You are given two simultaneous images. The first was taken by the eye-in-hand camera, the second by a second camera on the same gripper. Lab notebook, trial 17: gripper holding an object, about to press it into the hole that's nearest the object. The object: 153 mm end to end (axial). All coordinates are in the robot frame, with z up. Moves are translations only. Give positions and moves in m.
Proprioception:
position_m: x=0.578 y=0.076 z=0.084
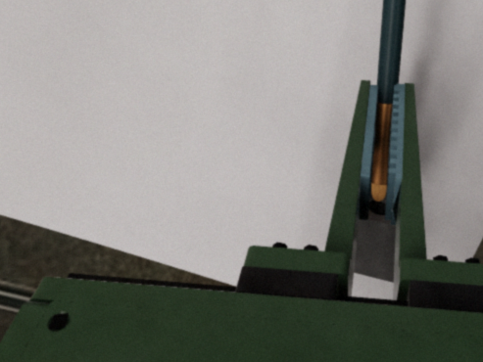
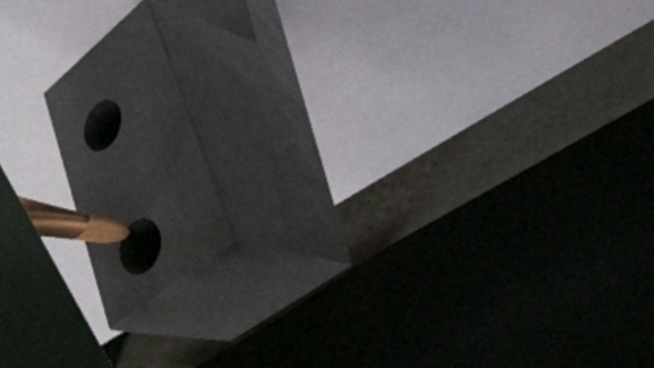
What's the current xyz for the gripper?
x=0.578 y=0.076 z=0.084
